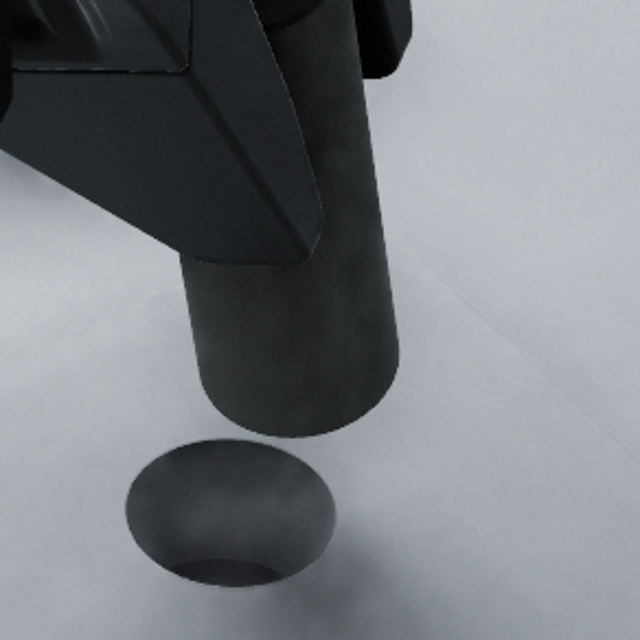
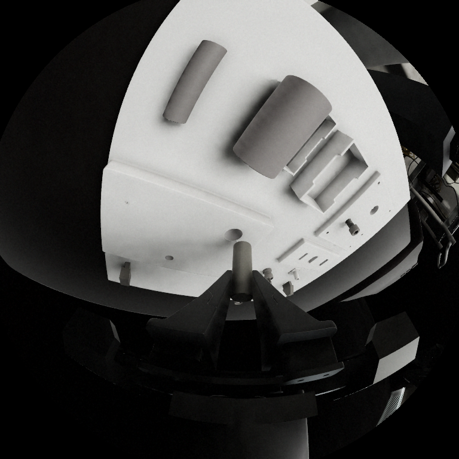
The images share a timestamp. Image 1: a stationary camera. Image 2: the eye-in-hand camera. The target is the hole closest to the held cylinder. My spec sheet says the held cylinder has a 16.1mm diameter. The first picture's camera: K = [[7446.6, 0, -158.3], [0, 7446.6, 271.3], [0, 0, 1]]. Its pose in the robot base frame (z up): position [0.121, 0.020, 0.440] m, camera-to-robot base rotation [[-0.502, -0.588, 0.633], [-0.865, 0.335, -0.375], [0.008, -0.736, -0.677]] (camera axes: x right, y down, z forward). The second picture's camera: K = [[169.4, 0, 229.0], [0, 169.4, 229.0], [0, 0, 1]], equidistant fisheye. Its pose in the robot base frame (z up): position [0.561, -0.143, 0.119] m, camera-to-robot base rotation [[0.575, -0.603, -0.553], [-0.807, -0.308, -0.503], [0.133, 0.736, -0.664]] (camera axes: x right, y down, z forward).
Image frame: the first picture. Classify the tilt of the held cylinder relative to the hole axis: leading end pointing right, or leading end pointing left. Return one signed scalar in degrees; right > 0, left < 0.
8
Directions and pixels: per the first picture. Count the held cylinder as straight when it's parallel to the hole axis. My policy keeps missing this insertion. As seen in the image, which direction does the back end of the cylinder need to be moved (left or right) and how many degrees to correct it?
Right, 8 degrees
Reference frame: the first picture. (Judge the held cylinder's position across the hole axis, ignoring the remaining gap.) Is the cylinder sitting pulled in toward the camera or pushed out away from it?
Pushed out away from the camera, 5 mm.
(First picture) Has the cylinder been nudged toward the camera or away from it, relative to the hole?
Away from it
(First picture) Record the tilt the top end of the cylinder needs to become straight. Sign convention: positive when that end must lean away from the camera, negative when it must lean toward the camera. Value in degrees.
9°
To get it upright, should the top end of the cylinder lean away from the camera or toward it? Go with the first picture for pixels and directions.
away
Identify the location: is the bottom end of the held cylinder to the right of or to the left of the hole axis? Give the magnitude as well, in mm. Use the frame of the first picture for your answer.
5 mm right
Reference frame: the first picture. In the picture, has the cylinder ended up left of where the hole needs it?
No
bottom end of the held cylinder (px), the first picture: [299, 362]
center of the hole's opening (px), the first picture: [231, 511]
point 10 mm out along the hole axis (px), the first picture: [236, 421]
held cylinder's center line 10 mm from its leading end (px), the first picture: [287, 283]
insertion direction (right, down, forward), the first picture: [-0.01, 0.74, 0.68]
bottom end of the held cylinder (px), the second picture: [242, 246]
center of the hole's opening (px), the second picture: [233, 235]
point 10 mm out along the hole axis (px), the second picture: [235, 243]
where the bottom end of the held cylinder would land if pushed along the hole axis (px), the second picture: [240, 236]
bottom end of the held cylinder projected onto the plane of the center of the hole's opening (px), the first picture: [292, 471]
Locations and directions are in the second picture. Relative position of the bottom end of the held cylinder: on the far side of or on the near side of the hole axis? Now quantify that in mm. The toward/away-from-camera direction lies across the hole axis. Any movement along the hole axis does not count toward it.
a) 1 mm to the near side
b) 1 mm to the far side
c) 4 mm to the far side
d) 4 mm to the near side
c
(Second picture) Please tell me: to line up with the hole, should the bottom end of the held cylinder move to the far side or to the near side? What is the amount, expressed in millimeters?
4 mm to the near side
